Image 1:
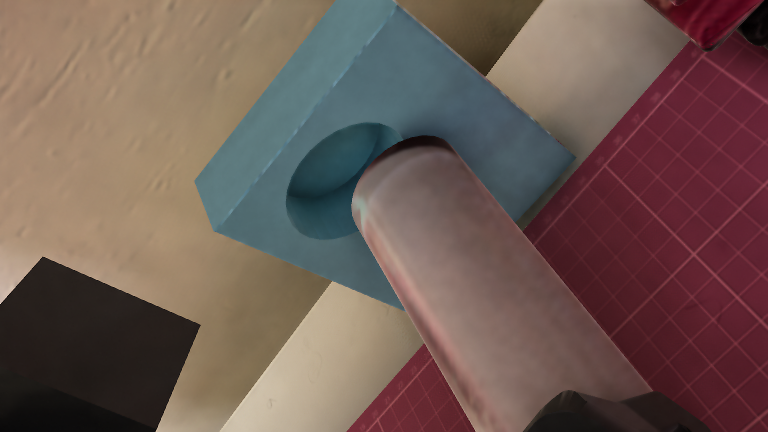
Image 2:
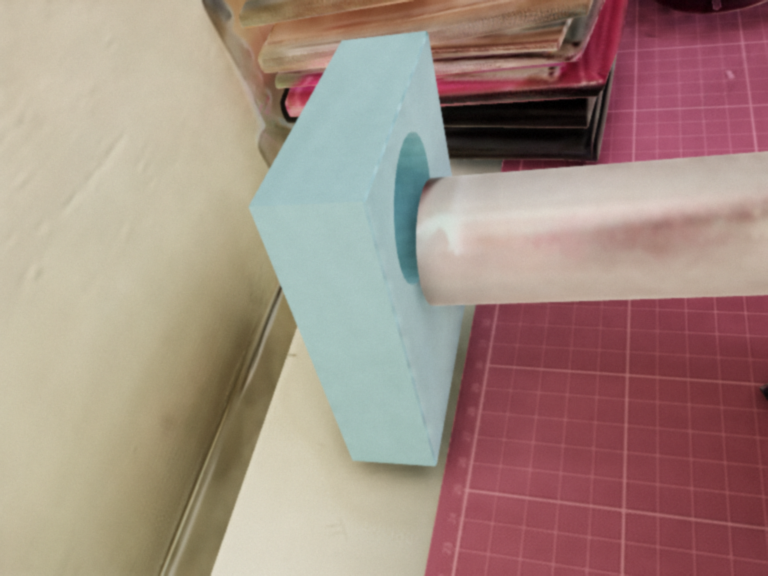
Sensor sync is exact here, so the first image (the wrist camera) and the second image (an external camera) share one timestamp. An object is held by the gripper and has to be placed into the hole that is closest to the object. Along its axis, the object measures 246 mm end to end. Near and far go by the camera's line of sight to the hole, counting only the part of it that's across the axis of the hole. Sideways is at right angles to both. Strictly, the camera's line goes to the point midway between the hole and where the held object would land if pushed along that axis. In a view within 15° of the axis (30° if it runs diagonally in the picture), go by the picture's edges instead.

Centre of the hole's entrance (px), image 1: (348, 183)
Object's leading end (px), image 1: (405, 188)
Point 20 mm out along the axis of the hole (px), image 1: (371, 218)
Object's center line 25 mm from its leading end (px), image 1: (434, 230)
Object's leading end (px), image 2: (433, 241)
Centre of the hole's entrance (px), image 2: (414, 208)
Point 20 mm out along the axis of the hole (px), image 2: (482, 205)
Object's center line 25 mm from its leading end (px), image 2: (511, 236)
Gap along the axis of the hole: 1.0 mm
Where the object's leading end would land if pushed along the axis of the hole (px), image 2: (430, 241)
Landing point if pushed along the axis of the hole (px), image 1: (404, 186)

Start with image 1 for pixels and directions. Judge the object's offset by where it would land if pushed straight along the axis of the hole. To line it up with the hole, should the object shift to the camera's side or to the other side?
the camera's side

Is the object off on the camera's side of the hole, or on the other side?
the other side

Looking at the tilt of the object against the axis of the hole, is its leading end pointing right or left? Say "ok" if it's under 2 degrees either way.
ok

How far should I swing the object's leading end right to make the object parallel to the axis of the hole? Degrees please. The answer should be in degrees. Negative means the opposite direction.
-1

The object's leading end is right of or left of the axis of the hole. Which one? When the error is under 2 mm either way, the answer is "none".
Right

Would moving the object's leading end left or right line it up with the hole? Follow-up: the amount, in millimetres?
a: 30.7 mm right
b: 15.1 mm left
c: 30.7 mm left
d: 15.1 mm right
b

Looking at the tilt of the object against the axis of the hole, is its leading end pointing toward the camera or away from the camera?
Away

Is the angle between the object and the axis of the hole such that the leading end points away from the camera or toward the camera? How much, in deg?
2 degrees away

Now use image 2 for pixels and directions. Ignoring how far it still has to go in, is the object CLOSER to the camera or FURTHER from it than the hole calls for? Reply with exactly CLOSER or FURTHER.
FURTHER
